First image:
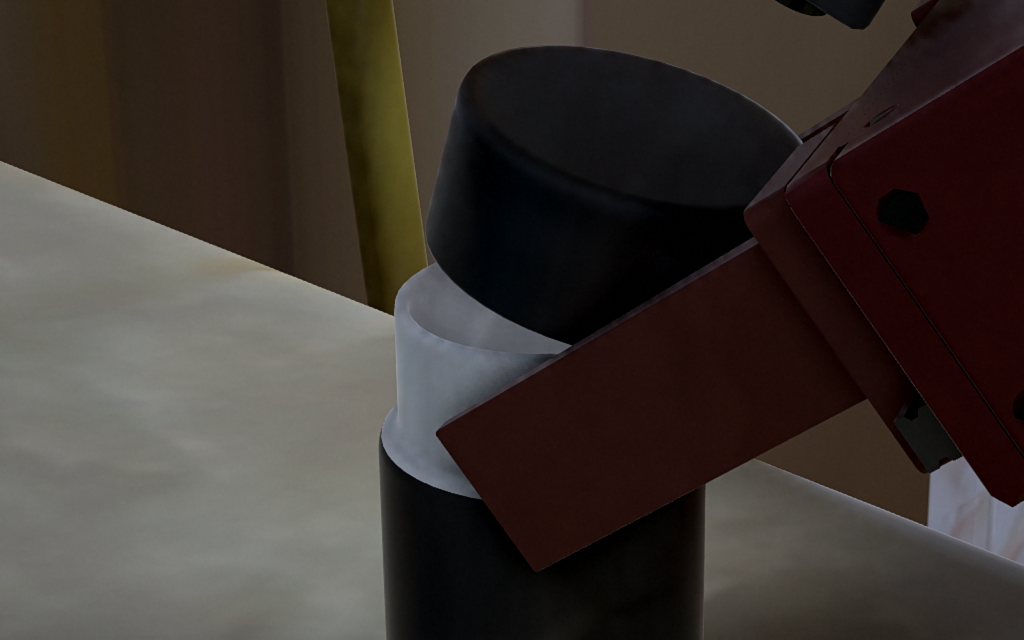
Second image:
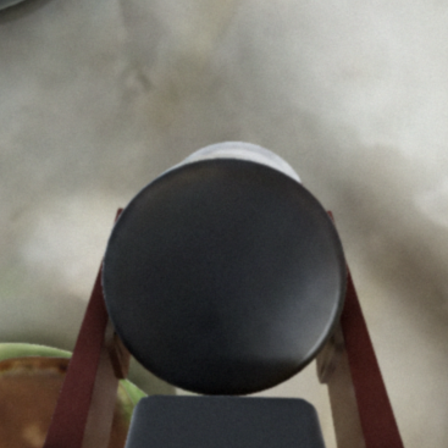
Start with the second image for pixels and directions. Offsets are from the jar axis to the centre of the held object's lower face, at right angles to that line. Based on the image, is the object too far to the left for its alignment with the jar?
Yes

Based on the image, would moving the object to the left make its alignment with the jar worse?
Yes

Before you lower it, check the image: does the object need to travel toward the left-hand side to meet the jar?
No

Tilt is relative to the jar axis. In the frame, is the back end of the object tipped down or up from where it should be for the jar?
down

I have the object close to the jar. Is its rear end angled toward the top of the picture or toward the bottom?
Bottom

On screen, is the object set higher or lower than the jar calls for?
lower
